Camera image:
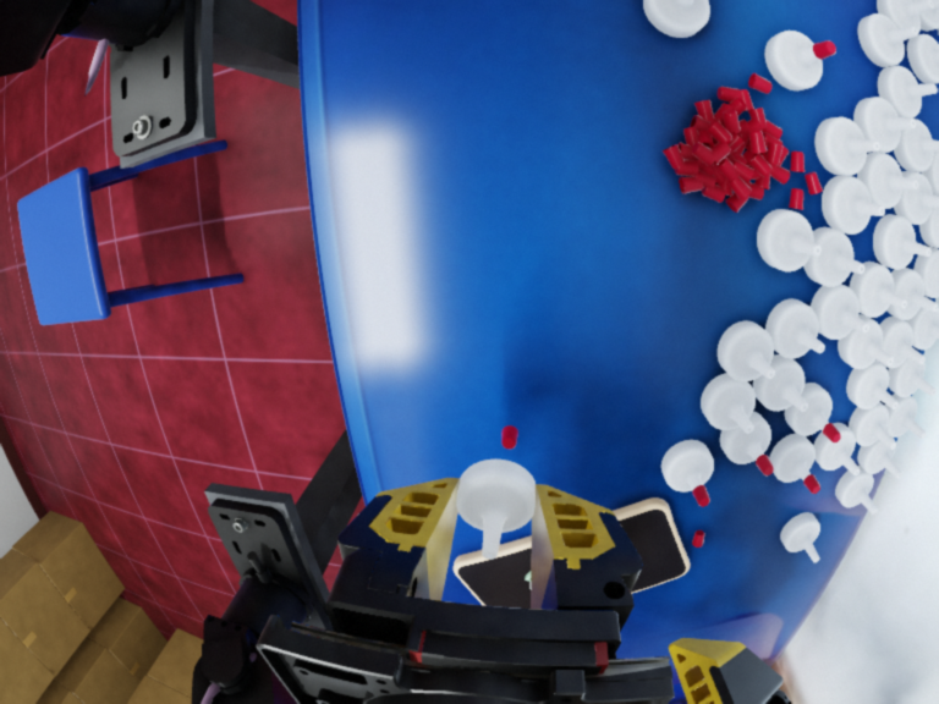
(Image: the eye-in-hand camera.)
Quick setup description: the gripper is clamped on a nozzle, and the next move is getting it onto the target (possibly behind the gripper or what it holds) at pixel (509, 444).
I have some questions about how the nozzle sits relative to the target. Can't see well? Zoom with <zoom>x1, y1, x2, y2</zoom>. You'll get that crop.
<zoom>430, 420, 570, 560</zoom>
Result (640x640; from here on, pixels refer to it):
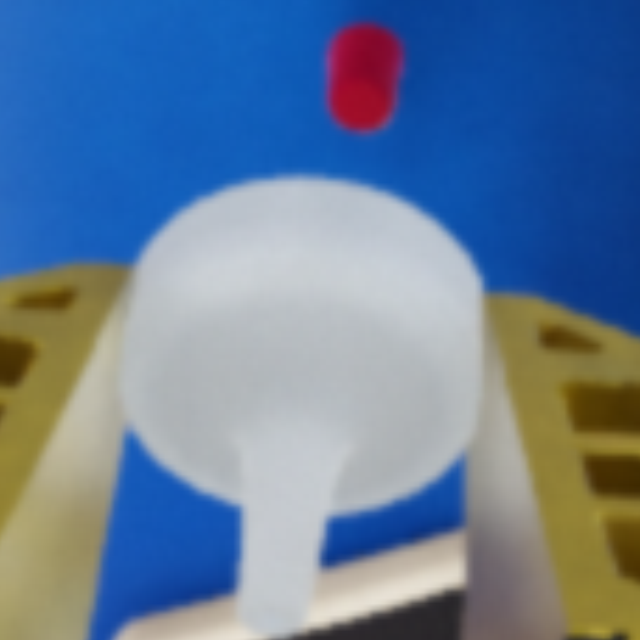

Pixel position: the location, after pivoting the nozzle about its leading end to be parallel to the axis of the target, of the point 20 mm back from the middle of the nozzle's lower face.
(290, 463)

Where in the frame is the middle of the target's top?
(361, 108)

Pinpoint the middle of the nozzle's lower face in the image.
(308, 313)

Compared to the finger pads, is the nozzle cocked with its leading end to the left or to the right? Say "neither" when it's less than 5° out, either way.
neither

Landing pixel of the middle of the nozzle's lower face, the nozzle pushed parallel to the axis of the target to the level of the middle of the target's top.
(331, 103)

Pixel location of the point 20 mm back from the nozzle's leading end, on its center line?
(289, 474)

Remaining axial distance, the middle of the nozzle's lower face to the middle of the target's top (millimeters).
35.1 mm

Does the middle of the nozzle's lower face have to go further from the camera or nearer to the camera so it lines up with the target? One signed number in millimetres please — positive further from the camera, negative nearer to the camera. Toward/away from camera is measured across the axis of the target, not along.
0.3

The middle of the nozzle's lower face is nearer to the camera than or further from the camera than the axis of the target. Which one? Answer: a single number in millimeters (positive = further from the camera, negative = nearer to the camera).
-0.3

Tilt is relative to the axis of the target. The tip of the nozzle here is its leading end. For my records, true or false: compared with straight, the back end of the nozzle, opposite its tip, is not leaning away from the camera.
False

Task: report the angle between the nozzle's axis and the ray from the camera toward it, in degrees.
43

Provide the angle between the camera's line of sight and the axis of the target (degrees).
33

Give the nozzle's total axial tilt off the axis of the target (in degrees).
4
